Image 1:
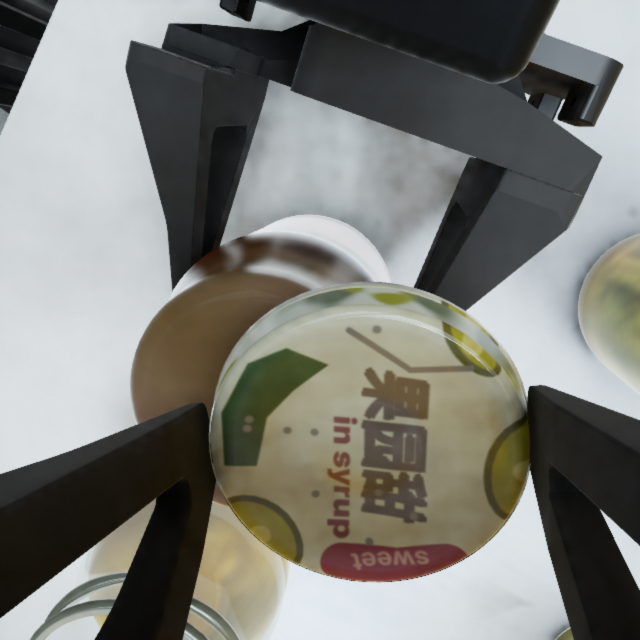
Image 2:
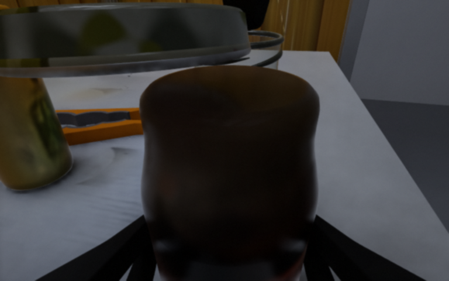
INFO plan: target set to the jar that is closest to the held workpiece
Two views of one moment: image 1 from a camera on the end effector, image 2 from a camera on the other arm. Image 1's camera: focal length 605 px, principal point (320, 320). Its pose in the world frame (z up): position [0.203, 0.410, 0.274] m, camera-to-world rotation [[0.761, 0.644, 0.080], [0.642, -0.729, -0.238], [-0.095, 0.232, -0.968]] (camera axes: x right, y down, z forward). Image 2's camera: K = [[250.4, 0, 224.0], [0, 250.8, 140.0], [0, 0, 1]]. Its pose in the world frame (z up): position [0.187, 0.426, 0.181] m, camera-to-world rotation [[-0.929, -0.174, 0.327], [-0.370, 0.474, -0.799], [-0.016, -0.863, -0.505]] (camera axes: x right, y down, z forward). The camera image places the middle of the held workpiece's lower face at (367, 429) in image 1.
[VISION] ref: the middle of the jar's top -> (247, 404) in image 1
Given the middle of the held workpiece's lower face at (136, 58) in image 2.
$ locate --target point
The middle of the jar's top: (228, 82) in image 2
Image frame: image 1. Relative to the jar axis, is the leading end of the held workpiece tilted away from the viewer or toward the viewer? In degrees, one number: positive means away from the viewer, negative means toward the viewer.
-7
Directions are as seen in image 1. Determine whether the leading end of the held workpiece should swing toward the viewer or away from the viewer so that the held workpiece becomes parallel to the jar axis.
Away
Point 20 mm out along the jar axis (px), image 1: (223, 446)
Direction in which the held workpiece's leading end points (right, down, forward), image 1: [0.10, -0.35, 0.93]
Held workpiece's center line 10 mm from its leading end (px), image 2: (128, 14)
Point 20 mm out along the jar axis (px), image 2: (228, 6)
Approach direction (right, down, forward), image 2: [0.02, 0.86, 0.50]
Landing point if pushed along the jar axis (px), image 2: (142, 92)
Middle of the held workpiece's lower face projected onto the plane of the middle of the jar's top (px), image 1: (368, 411)
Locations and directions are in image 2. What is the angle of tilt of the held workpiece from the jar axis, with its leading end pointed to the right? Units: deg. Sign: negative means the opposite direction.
1
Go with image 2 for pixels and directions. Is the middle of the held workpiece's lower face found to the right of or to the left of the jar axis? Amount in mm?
24.6 mm left
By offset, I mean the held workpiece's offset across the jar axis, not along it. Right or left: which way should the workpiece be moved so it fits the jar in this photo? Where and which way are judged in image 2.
right
